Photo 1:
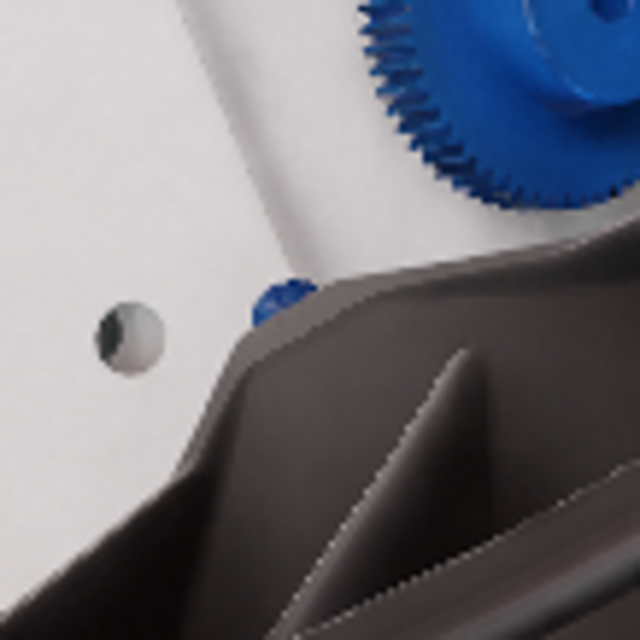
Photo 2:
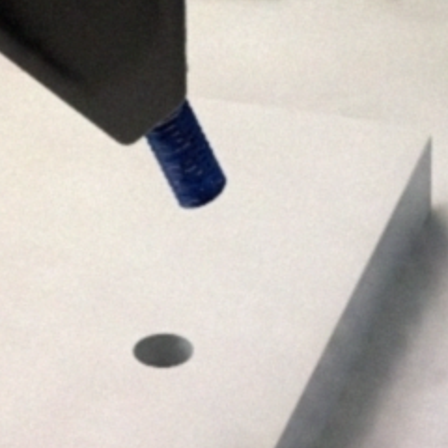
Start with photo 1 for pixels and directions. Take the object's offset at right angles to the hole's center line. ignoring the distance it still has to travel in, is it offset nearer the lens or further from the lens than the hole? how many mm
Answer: further from the lens, 4.6 mm

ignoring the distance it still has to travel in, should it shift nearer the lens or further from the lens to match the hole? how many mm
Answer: nearer the lens, 4.6 mm

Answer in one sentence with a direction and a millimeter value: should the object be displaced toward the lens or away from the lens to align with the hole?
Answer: It should be displaced 4.6 mm toward the lens.

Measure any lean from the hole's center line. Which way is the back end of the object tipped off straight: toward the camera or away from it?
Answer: The back end is tipped toward the camera.

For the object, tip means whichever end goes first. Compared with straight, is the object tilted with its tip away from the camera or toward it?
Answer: It's tilted with its tip away from the camera.

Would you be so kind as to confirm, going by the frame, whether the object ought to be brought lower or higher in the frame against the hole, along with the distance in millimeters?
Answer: Lower, 4.7 mm

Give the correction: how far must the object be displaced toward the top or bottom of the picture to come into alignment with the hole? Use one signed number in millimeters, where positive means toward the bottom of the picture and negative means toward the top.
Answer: +4.7 mm

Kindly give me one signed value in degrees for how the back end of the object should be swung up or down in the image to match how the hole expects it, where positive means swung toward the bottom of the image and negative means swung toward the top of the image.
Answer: -17°

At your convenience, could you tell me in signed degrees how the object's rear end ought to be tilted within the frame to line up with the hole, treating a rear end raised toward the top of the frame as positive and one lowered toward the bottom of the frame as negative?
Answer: +17°

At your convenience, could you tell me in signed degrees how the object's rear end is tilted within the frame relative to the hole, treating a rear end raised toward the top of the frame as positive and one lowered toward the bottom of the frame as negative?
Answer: -17°
